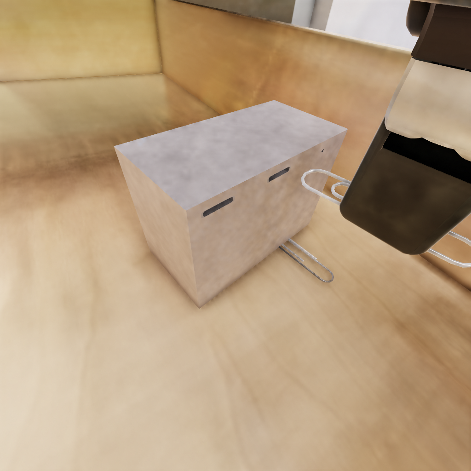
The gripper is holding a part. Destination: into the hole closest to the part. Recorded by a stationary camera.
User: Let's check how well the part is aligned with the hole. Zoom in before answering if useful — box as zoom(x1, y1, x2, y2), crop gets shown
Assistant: zoom(240, 80, 370, 210)
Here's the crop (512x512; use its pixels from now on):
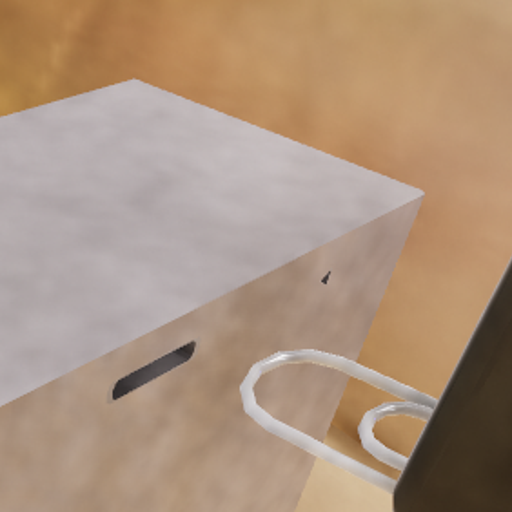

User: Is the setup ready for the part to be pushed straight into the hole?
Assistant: Not yet. Swing the part's tail end 2.3 degrees toward the bottom of the picture, pivoting on its leading end. Roll it 11.9 degrees clockwise, as seen from its tail end. Move the part 4 mm toward the bottom of the picture. Then guide it straight in.

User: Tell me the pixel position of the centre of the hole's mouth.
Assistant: (155, 369)

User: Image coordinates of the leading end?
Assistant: (252, 367)

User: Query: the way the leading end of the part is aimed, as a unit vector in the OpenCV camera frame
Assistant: [-0.69, -0.54, 0.49]

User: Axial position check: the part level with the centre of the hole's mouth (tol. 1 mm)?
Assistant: No

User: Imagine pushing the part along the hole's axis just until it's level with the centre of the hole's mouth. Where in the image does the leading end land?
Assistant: (177, 327)

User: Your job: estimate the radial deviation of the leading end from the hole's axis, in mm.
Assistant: 4
